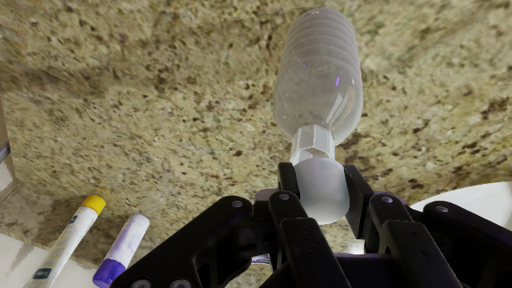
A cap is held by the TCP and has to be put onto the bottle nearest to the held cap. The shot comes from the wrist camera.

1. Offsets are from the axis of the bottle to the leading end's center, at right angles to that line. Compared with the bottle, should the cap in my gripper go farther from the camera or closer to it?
It should go closer to the camera.
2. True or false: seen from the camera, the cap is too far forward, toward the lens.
False
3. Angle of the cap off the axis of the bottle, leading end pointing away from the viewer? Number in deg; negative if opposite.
-6
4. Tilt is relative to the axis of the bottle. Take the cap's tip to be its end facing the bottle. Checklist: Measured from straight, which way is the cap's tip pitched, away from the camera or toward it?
The tip is pitched 6° toward the camera.
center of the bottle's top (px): [311, 162]
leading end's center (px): [316, 174]
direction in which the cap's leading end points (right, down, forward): [0.01, -0.73, 0.69]
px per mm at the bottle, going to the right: 1.9
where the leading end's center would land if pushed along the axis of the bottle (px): [316, 168]
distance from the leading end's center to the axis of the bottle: 4.9 mm
